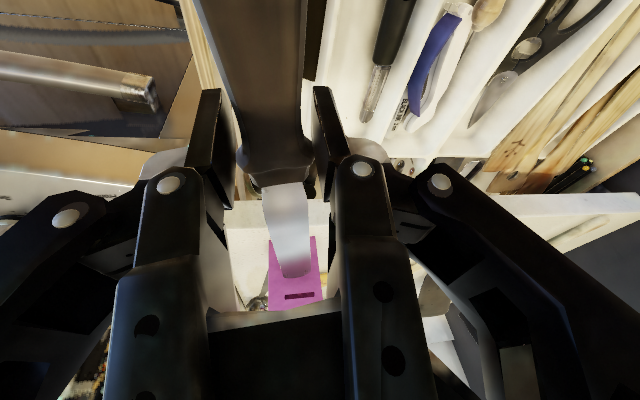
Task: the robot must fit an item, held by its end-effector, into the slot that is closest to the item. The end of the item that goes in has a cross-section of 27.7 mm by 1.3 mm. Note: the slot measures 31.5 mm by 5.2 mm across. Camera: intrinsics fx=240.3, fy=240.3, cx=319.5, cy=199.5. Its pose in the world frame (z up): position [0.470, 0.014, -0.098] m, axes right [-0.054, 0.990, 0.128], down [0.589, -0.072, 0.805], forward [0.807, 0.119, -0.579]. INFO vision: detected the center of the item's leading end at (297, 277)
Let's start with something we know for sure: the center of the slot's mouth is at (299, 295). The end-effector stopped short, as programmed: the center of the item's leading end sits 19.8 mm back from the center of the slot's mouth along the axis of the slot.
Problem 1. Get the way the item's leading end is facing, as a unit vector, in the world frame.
[1.00, 0.02, 0.00]
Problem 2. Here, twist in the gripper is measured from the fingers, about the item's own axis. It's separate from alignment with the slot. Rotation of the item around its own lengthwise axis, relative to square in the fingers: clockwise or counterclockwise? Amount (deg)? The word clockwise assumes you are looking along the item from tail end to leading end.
counterclockwise, 4°
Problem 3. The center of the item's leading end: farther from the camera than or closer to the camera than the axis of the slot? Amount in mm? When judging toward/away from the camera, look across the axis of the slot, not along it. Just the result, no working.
farther, 13 mm
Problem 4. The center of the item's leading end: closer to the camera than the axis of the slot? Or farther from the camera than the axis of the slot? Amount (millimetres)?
farther, 13 mm
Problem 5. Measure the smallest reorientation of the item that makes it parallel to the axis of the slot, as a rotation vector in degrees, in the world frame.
[0, 0, -1]
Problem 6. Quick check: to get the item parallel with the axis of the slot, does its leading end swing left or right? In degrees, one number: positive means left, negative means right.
+1
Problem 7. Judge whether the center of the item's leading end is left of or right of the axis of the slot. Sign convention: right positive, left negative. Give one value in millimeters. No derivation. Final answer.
-1
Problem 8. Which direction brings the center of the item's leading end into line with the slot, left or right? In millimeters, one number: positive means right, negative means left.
+1
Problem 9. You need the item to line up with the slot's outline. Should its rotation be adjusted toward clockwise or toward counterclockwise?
It should be adjusted toward clockwise.
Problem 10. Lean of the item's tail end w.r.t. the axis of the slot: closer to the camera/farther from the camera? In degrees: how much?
0°
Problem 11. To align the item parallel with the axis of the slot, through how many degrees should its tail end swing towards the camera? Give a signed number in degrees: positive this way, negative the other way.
0
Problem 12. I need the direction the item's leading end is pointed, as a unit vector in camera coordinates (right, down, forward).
[-0.03, 0.59, 0.81]
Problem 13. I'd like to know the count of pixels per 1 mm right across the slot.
1.0
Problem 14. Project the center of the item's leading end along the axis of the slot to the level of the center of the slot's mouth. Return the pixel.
(297, 283)
